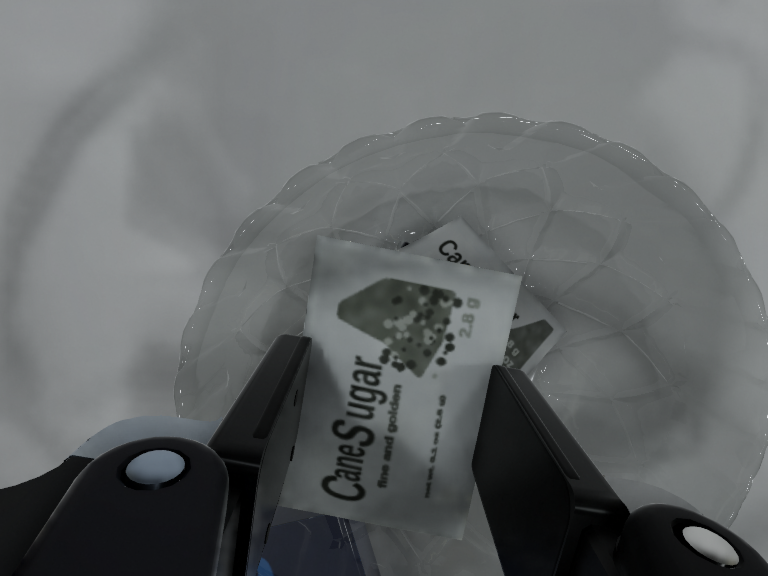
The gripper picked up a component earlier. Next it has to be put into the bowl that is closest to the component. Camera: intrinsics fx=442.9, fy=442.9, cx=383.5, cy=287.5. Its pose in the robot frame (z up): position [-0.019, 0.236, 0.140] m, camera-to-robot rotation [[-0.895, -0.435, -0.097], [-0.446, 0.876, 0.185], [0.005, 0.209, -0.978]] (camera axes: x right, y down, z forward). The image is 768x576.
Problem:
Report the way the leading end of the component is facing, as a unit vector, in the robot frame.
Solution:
[-0.01, -0.01, -1.00]
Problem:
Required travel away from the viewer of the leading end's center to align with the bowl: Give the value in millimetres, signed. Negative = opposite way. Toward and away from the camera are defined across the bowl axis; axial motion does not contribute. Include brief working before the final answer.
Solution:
Leading end at (395, 398), bowl at (474, 430)
Gap along the axis ≈ 5.1 mm
Pushed straight in, it lands at (394, 386)
Its miss has a component of 59.9 px toward the viewer
Scale that way ≈ 4.52 px/mm
Offset = 59.9 / 4.52 = 13.3 mm
Answer: 13.3
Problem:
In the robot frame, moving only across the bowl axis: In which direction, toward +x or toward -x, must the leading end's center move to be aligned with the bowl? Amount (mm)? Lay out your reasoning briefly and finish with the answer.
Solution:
Move to the right ≈ 13.6 mm, along [-0.76, -0.65, 0.00]
Move away from the viewer ≈ 13.3 mm, along [-0.65, 0.76, 0.00]
x: 13.6 × -0.76 + 13.3 × -0.65 = -19.0 mm
Answer: -x, 19.0 mm
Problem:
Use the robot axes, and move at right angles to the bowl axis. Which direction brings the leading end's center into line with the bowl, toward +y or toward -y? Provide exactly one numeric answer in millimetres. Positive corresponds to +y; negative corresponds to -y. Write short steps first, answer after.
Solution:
Move to the right ≈ 13.6 mm, along [-0.76, -0.65, 0.00]
Move away from the viewer ≈ 13.3 mm, along [-0.65, 0.76, 0.00]
y: 13.6 × -0.65 + 13.3 × 0.76 = 1.3 mm
Answer: 1.3
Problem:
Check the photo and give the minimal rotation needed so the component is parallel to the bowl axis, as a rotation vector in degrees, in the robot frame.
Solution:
[0, 0, 0]
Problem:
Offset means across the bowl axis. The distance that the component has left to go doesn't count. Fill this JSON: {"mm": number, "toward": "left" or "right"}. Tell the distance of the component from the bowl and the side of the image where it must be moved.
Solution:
{"mm": 13.6, "toward": "right"}
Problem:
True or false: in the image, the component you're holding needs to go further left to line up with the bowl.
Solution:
False
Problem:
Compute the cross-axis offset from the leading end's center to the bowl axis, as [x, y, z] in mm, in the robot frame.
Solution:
[-19.0, 1.2, 0.0]
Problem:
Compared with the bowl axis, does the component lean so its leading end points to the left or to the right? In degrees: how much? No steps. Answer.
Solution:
right, 1 deg
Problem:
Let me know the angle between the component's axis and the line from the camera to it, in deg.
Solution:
26 deg
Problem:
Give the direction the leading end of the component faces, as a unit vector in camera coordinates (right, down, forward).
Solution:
[0.00, -0.21, 0.98]
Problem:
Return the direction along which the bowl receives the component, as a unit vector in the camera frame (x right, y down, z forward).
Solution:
[0.00, -0.21, 0.98]
